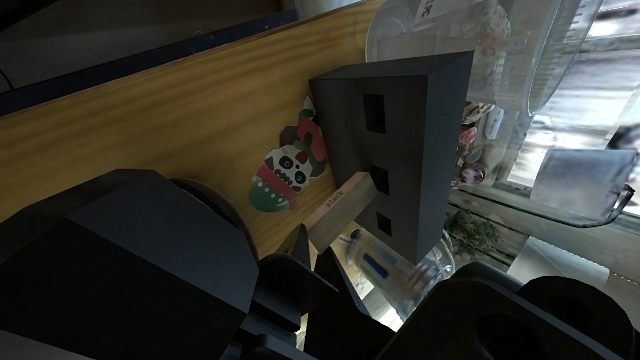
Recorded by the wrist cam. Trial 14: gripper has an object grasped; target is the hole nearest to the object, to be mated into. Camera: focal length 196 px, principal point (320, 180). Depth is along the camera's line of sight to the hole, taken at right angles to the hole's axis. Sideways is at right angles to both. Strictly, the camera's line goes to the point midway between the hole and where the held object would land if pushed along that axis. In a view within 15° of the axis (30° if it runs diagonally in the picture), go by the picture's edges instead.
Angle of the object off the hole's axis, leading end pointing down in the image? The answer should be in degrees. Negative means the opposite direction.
-7
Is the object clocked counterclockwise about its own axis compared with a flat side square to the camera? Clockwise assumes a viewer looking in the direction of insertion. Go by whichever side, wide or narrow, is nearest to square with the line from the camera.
No
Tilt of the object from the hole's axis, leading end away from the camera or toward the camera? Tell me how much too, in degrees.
1° away
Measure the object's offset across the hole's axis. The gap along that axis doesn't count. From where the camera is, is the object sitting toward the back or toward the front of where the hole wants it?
back
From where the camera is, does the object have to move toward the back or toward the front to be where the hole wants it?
front
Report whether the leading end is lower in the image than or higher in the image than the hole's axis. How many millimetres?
4.7 mm higher
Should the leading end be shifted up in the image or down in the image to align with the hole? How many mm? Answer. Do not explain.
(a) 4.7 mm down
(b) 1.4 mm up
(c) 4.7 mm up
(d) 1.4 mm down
a
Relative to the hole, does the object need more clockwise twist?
Yes.
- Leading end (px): (368, 182)
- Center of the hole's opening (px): (380, 180)
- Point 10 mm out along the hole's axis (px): (372, 185)
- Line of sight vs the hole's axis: 55°
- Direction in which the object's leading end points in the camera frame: [0.70, -0.59, 0.40]
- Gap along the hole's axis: 6.9 mm
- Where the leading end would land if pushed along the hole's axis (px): (373, 178)
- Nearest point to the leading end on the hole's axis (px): (374, 184)
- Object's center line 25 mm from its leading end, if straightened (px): (347, 197)
